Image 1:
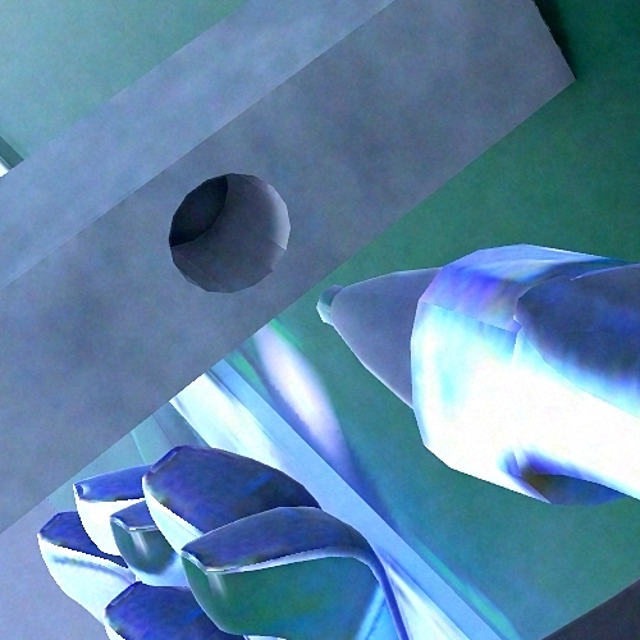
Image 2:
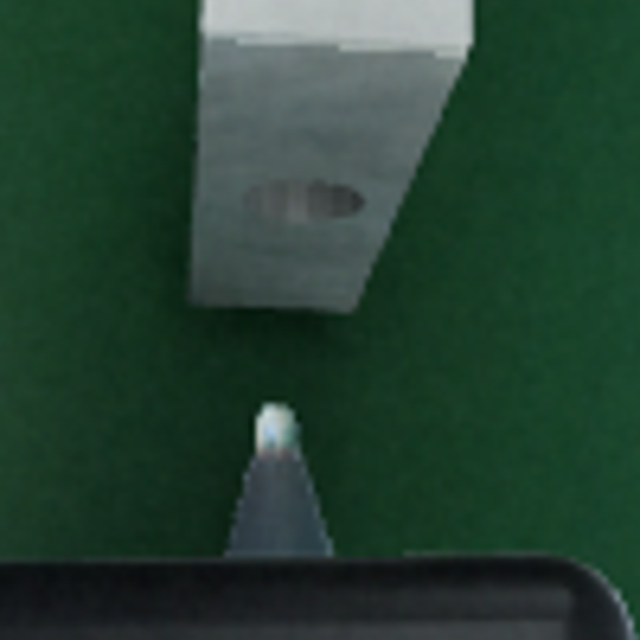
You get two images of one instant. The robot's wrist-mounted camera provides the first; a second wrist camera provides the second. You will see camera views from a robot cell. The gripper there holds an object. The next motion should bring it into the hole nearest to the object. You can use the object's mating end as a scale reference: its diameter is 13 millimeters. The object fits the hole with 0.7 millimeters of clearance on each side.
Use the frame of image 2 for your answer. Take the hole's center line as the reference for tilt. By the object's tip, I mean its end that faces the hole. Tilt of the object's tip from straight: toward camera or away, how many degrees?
Toward, 8.6°
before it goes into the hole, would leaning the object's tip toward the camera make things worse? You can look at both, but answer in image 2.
yes
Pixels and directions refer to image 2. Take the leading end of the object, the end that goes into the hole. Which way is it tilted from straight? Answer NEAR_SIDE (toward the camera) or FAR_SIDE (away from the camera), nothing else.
NEAR_SIDE
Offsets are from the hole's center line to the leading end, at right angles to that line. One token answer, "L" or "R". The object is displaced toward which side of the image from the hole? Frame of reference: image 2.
L
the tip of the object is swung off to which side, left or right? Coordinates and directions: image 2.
left
